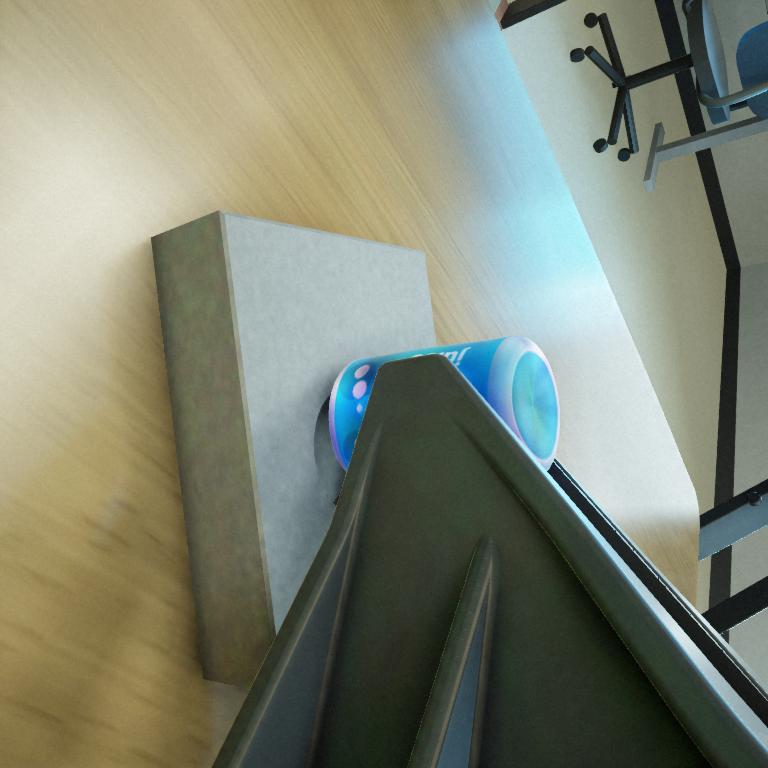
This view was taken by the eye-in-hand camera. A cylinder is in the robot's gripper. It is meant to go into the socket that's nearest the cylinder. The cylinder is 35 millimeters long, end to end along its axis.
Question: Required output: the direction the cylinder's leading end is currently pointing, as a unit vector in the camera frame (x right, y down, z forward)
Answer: [-0.80, 0.10, 0.59]
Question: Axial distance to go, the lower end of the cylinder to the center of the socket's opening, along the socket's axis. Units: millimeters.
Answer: 3.3 mm
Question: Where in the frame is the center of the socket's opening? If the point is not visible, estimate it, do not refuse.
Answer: [355, 448]
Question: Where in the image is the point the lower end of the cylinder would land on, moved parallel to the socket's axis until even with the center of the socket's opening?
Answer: [344, 422]
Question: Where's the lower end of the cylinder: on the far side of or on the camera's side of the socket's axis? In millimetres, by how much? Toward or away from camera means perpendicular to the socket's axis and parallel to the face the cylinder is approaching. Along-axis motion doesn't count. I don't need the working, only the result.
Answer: camera's side, 2.4 mm
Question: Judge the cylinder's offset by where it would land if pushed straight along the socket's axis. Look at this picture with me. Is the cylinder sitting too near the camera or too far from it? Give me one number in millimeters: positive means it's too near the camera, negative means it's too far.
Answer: +2.4 mm
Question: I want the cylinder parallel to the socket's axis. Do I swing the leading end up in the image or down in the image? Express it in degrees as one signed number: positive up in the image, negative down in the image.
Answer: -1
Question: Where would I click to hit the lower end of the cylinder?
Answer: [358, 421]
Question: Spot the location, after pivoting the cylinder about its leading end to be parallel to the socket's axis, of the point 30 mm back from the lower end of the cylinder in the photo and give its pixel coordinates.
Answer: [509, 405]
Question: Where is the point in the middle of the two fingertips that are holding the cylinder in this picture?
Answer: [449, 386]
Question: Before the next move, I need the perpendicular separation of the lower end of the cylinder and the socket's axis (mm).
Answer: 5.5 mm
